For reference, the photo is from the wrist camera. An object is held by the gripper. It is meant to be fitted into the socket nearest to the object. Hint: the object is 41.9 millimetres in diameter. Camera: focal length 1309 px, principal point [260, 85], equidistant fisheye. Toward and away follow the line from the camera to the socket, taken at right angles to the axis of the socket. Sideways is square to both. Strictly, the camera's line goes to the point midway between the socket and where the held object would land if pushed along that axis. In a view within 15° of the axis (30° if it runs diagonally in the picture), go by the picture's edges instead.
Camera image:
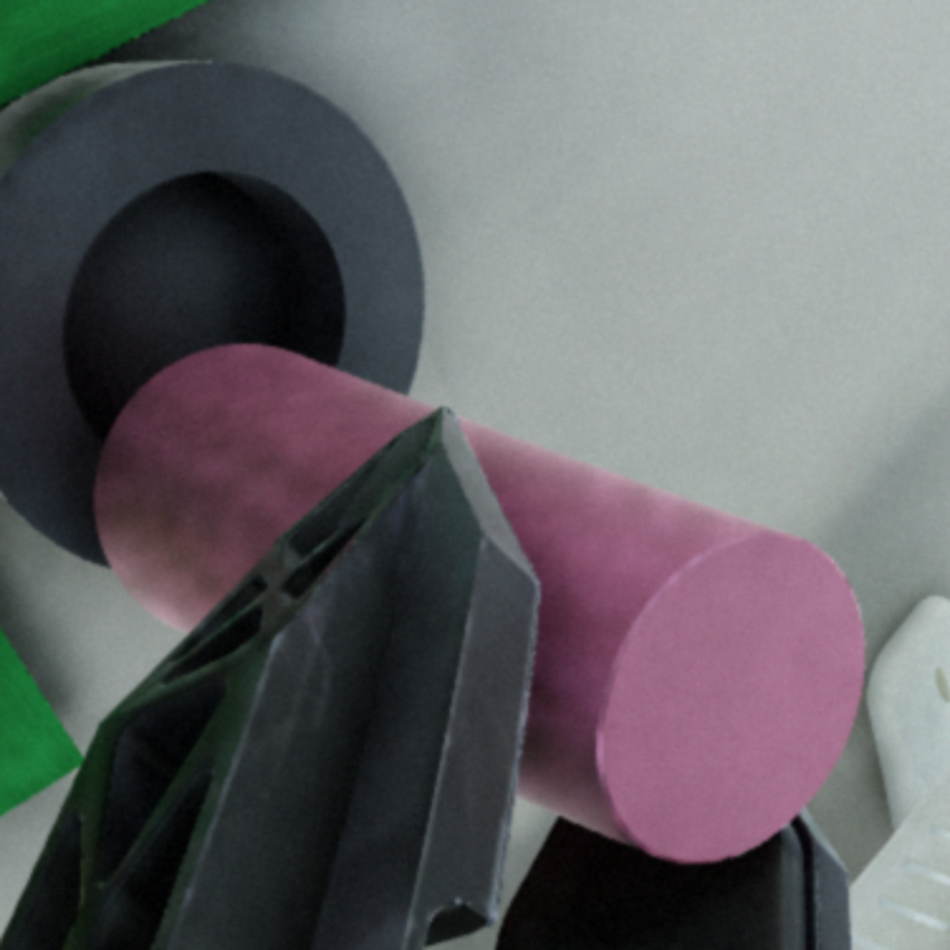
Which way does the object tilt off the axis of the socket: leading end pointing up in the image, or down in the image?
down
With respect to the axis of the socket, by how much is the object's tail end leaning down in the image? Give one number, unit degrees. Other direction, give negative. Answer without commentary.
-3
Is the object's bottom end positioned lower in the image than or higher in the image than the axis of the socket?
lower
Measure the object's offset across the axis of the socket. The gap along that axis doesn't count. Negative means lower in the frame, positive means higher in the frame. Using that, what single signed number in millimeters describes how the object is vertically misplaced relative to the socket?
-19 mm
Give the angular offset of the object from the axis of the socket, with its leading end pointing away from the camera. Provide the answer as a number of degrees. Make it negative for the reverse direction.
12
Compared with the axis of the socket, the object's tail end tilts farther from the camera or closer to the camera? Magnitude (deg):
closer, 12 degrees
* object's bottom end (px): [242, 493]
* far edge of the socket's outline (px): [327, 390]
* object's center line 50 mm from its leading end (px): [401, 565]
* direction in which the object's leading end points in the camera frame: [-0.34, 0.14, 0.93]
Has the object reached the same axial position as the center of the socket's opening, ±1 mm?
no
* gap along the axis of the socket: 0.011 m
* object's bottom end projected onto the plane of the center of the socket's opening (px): [208, 473]
